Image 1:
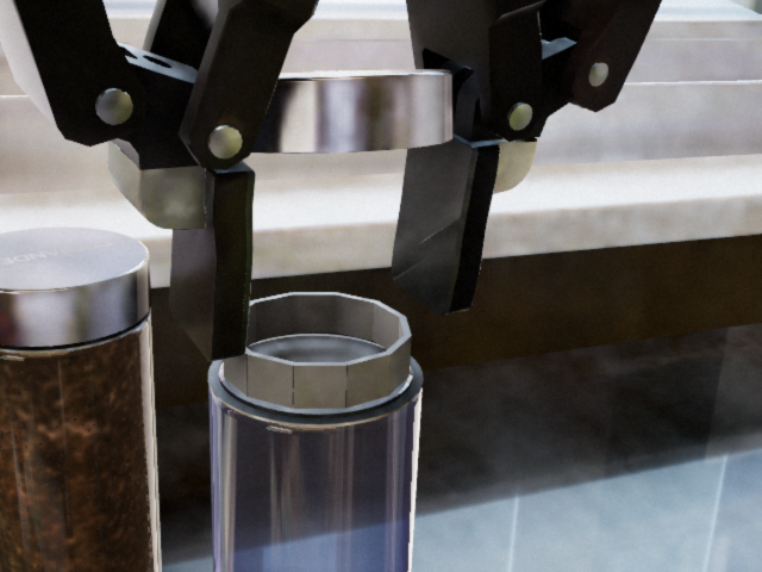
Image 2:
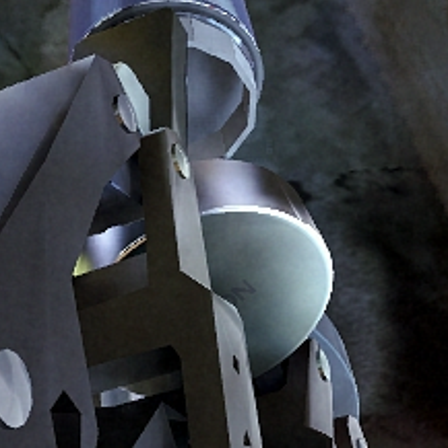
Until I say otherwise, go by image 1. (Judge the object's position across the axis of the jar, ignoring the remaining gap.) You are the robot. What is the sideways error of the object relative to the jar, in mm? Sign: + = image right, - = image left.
+2.9 mm
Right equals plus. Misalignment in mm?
2.9 mm
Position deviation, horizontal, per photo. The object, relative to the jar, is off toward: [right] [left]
Right
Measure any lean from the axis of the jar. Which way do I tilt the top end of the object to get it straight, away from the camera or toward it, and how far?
Toward the camera, 8 degrees
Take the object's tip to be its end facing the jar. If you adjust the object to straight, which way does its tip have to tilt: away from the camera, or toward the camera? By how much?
Away from the camera, 8 degrees
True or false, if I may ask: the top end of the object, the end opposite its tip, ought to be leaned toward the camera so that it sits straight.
True
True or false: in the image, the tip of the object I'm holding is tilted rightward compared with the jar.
True
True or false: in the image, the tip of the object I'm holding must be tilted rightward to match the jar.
False
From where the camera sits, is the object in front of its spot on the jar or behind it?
behind
